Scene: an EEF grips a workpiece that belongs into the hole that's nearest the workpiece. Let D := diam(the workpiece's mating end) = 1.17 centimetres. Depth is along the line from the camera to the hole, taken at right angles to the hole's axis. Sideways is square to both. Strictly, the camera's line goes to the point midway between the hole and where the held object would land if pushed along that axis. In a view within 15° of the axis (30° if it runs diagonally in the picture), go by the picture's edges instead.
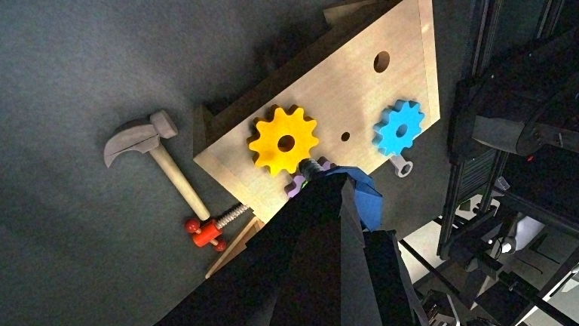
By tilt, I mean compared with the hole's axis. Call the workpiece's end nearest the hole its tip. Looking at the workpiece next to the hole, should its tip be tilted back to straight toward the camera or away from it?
Its tip should be tilted back toward the camera.
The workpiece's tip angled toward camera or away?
away
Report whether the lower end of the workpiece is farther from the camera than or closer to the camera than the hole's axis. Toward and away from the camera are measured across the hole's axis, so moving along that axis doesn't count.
Farther
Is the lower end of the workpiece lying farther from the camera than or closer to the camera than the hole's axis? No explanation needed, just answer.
Farther
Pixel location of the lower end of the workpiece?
(306, 166)
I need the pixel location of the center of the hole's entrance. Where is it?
(286, 143)
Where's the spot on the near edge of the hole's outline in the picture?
(280, 137)
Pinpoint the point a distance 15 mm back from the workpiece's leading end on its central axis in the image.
(314, 175)
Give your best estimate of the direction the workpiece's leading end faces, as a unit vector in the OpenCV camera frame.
[-0.25, -0.35, 0.90]
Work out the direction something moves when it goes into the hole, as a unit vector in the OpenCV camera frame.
[-0.38, -0.46, 0.80]
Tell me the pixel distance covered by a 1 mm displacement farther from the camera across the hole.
1.2
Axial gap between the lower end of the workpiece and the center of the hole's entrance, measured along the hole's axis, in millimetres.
29.3 mm
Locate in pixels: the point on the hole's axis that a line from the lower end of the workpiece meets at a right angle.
(304, 162)
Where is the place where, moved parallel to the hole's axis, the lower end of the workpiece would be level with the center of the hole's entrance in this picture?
(288, 147)
